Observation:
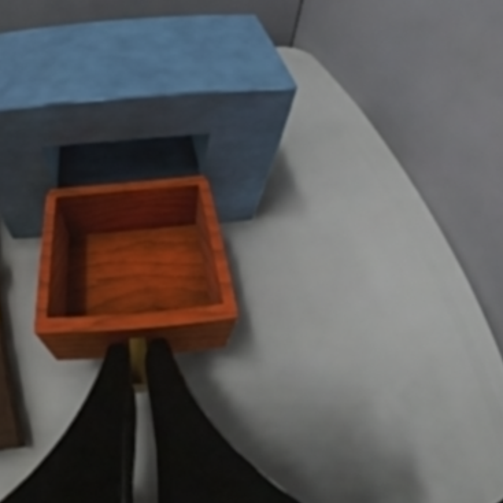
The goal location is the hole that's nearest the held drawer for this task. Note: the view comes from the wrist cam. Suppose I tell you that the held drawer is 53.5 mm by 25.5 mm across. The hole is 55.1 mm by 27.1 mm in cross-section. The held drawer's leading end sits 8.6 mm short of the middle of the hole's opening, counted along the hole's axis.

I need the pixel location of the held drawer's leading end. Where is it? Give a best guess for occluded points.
[129, 204]
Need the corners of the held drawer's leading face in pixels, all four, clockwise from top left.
[48, 188], [205, 174], [200, 218], [63, 230]
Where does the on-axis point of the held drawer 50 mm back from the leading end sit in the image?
[138, 340]
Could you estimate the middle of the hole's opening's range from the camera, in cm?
13.7 cm
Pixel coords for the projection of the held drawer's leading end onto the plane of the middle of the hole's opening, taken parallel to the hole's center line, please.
[127, 185]
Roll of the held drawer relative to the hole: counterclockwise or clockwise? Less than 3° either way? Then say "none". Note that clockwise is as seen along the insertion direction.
none
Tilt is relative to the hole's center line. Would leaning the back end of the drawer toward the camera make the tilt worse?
Yes
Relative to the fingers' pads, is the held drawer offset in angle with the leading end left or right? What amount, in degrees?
Left, 0.1°
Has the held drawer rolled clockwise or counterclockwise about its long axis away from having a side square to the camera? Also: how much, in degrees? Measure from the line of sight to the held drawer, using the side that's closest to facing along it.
Counterclockwise, 2.1°
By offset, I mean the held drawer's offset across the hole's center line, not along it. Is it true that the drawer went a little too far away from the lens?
Yes
